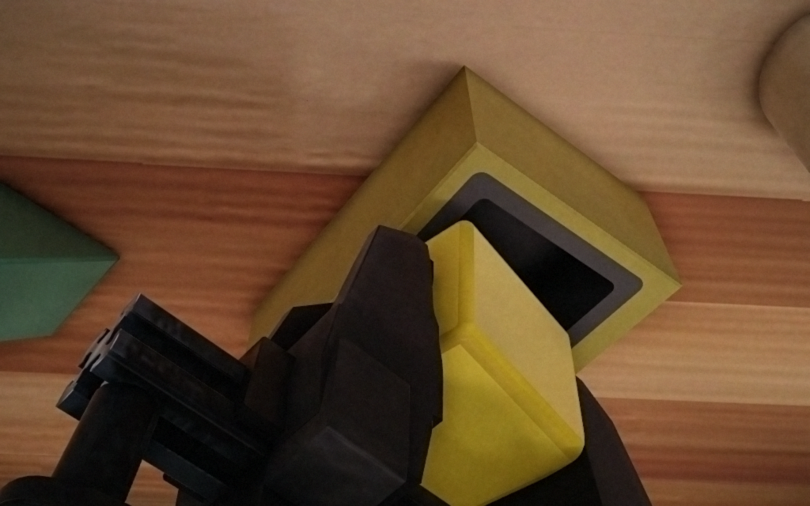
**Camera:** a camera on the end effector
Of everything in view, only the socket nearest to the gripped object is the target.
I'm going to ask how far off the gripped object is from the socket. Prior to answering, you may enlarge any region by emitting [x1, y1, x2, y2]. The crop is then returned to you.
[210, 6, 710, 506]
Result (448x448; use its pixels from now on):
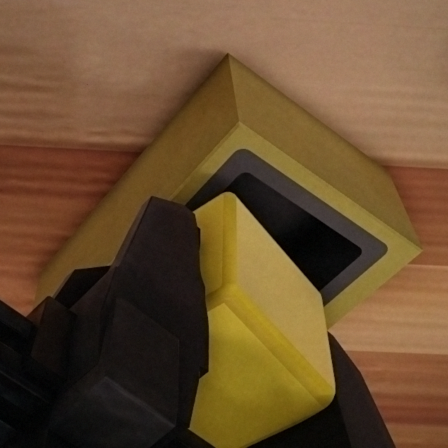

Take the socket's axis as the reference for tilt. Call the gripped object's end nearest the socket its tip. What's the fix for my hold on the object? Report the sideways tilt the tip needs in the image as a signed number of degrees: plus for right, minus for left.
-4°

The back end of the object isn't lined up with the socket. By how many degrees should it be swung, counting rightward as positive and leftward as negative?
+4°

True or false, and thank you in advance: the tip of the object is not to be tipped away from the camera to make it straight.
True

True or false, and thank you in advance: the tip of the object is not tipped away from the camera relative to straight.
False

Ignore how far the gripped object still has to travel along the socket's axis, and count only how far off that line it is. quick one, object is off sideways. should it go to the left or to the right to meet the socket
to the right

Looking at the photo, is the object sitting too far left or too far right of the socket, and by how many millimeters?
Too far left, 7 mm

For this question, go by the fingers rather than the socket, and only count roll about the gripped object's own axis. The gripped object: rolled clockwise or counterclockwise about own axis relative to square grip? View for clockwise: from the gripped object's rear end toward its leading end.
clockwise

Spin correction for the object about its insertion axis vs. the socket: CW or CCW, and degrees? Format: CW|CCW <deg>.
CCW 14

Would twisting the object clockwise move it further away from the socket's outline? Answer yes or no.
Yes

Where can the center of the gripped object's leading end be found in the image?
(217,276)

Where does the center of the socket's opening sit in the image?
(254,261)

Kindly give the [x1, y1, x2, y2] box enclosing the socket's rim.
[145, 169, 365, 339]

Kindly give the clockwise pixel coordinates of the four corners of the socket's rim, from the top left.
(244,169), (365,251), (263,339), (145,272)

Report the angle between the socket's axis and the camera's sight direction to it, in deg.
39°

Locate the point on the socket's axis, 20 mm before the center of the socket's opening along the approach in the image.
(265,334)

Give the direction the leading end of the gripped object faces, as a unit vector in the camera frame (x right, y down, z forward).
[0.07, -0.55, 0.83]

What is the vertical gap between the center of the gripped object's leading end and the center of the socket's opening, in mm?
4 mm

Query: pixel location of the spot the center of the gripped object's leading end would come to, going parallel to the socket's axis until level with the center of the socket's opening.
(216,262)

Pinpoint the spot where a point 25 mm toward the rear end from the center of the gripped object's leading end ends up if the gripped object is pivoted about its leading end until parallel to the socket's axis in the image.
(225,374)

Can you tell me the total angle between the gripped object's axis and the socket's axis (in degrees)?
5°
